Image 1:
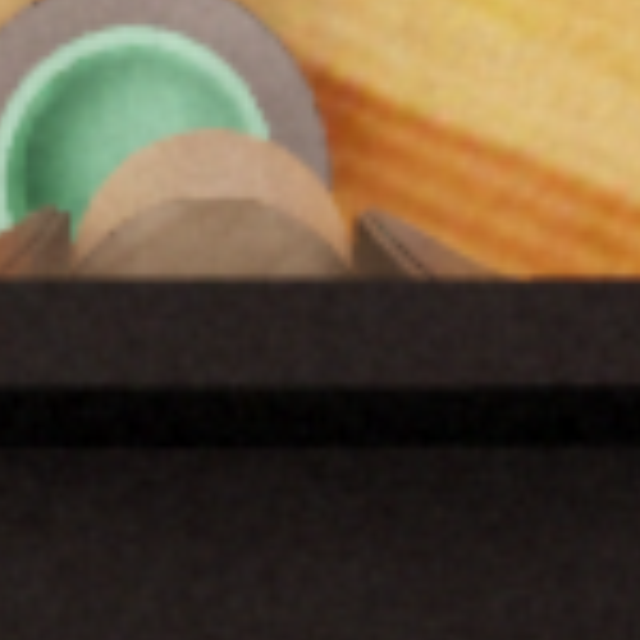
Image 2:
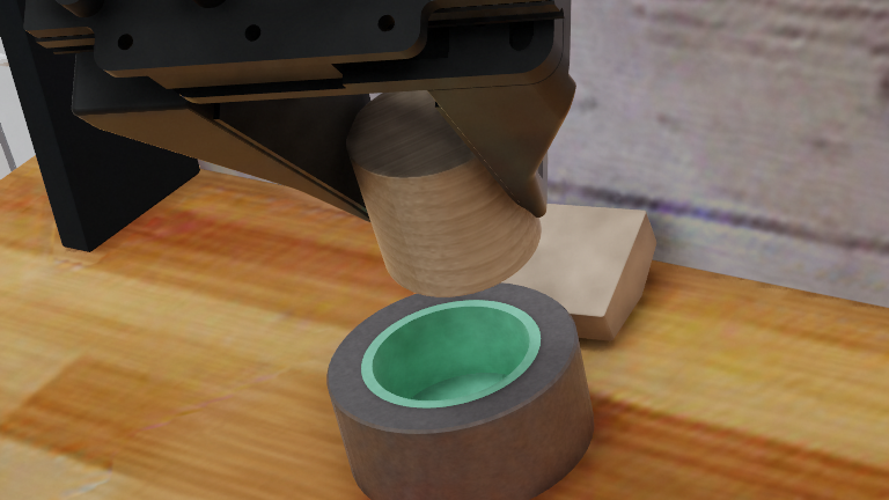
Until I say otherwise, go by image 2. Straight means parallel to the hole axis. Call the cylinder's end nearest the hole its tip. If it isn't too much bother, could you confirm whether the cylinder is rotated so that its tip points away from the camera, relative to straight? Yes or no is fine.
Yes

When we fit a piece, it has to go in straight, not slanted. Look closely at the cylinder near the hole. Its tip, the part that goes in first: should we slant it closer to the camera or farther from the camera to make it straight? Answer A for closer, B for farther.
A

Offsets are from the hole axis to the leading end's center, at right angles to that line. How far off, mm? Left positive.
-7.3 mm

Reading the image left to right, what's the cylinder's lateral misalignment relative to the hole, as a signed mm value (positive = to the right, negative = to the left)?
+7.3 mm

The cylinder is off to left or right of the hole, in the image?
Right

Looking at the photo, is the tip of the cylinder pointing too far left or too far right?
It's pointing too far right.

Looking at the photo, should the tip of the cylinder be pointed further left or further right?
It should be pointed further left.

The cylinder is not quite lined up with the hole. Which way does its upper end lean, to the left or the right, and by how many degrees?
To the left, 2.8°

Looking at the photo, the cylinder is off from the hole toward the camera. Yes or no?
Yes
